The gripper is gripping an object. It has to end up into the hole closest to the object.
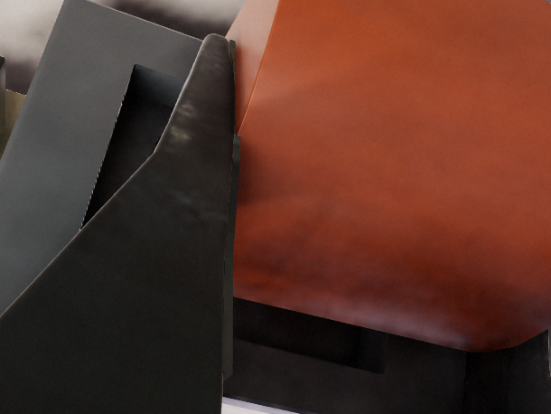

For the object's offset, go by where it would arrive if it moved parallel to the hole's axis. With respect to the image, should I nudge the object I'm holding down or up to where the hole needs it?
down
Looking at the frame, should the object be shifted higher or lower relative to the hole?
Lower
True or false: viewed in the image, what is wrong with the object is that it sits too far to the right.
True
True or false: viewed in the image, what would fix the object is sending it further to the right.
False
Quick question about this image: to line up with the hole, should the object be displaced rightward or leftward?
It should be displaced leftward.
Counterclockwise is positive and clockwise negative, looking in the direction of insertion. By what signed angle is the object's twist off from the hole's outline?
+2°
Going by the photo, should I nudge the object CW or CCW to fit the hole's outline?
Nudge it 2° CW.
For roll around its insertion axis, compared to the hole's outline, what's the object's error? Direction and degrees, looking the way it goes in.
Counterclockwise 2°
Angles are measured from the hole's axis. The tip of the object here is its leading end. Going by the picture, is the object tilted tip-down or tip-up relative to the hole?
tip-up
